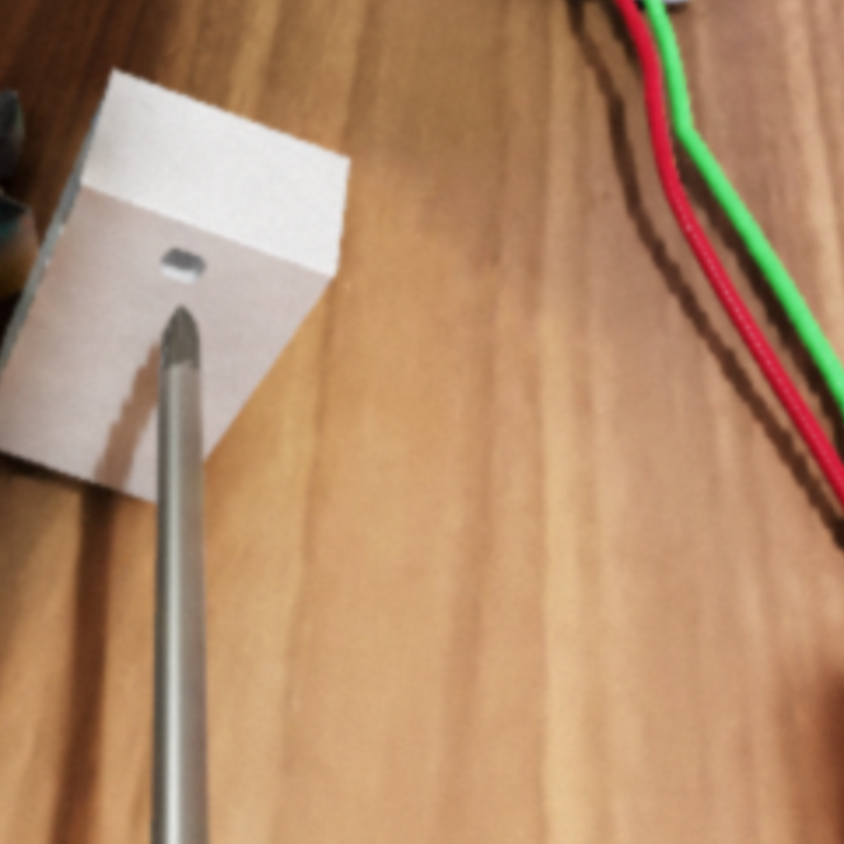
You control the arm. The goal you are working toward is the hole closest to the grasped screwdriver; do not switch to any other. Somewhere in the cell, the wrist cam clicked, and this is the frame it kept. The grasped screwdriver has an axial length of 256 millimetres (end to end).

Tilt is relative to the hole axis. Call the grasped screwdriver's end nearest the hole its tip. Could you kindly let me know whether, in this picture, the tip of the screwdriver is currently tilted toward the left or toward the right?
The tip is tilted toward the left.
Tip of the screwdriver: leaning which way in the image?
Left
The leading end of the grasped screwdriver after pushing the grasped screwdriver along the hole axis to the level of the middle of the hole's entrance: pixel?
(183, 291)
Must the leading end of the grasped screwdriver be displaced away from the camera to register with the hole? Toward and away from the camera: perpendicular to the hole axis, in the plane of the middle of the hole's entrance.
No
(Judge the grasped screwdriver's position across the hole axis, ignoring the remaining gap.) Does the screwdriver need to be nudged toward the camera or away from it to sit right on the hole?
Toward it
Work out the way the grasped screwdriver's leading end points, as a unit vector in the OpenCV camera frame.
[0.04, -0.71, 0.71]
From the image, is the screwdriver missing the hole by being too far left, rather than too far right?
No
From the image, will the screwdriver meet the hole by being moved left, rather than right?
Yes
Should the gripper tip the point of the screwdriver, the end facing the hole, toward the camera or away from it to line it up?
Toward the camera
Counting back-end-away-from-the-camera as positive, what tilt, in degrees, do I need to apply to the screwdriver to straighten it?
8 degrees
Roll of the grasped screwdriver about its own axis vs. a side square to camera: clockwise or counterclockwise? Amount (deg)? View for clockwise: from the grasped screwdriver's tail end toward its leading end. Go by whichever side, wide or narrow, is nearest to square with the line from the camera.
Unclear from this view: somewhere between 34° clockwise and 1° clockwise. I'd look again from closer, or from another side.
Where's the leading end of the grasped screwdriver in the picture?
(180, 307)
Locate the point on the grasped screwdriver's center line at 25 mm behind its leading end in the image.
(179, 434)
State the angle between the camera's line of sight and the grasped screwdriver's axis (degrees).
41
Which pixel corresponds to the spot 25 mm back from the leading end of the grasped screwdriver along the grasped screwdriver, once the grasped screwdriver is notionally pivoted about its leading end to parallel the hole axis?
(151, 446)
